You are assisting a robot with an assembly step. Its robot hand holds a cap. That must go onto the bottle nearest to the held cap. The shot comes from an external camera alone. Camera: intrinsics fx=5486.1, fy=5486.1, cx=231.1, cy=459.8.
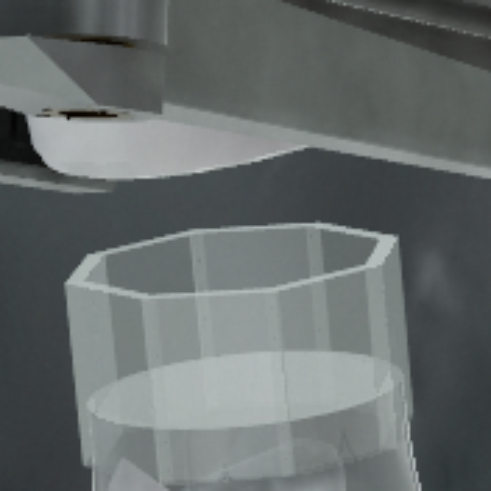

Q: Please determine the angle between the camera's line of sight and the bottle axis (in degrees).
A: 78.2 degrees
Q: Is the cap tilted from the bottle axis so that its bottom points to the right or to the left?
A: right
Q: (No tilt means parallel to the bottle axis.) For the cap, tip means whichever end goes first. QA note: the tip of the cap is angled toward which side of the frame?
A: Right
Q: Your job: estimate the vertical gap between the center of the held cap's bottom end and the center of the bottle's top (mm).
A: 11 mm
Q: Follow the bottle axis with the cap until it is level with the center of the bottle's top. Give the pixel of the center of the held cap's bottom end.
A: (248, 255)
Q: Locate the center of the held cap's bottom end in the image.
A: (237, 123)
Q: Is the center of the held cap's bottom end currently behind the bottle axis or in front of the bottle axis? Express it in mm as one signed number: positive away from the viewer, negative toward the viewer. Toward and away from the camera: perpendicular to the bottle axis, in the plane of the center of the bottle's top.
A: 1
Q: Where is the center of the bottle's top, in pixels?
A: (230, 258)
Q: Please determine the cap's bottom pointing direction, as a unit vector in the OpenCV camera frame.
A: [0.21, 0.94, 0.28]
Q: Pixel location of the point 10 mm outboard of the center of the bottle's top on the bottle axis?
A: (220, 138)
